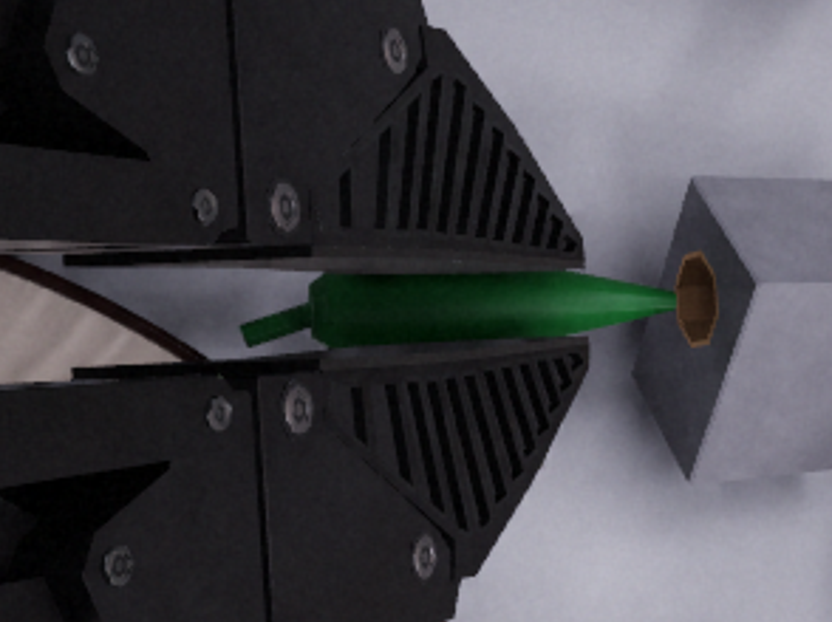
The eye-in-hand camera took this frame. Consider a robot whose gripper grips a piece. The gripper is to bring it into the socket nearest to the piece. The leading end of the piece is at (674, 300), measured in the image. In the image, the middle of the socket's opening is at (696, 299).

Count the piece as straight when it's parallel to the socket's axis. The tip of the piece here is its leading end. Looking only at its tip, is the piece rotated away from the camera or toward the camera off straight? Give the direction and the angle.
Toward the camera, 8°
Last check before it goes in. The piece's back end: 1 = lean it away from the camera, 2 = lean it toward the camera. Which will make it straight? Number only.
2
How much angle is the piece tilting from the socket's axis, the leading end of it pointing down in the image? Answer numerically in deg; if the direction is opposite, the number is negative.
0
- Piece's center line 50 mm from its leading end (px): (293, 312)
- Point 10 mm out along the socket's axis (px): (631, 301)
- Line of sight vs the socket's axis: 65°
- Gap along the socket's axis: 3.6 mm
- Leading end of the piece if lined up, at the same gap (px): (673, 300)
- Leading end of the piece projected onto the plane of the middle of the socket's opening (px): (697, 299)
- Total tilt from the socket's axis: 8°
